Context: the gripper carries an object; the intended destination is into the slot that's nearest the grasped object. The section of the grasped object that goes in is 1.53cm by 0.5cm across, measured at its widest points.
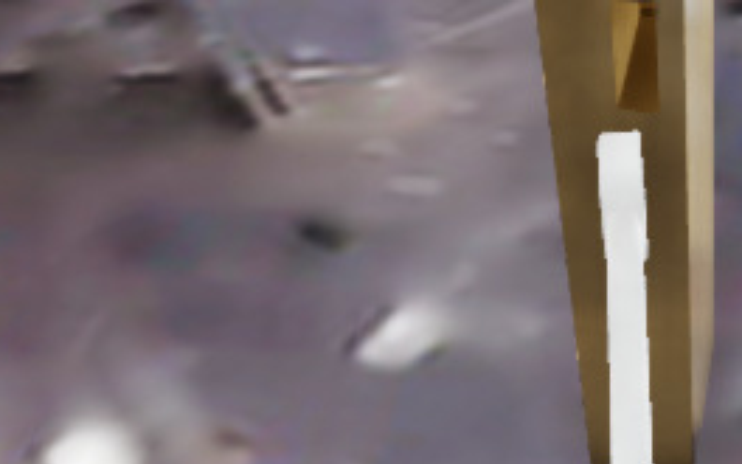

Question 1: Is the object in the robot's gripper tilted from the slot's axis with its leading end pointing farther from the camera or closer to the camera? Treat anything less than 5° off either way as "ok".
ok

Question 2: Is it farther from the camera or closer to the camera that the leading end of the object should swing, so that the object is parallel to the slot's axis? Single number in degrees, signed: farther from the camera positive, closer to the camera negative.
-2

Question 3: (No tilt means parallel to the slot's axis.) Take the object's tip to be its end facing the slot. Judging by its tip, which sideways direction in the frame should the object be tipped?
Right

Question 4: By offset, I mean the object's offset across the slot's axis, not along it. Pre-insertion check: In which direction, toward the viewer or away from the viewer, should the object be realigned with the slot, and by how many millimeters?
Toward the viewer, 6.1 mm

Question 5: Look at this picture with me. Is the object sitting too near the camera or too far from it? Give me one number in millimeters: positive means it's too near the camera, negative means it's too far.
-6.1 mm

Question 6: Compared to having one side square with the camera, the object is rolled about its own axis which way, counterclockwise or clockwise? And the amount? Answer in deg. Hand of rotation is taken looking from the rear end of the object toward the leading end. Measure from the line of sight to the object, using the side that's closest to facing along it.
Counterclockwise, 2°

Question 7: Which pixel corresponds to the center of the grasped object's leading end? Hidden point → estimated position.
[622, 157]

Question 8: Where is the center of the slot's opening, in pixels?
[635, 58]

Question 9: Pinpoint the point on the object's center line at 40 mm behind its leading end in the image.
[630, 395]

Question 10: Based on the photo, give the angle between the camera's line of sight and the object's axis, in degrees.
39°

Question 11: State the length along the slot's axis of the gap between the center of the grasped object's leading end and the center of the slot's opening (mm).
11.7 mm

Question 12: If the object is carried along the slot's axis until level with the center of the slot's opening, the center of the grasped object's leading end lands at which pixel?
[635, 100]

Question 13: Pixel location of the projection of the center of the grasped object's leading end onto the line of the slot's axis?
[622, 116]

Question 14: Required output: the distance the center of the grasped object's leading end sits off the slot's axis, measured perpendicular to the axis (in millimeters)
6.2 mm
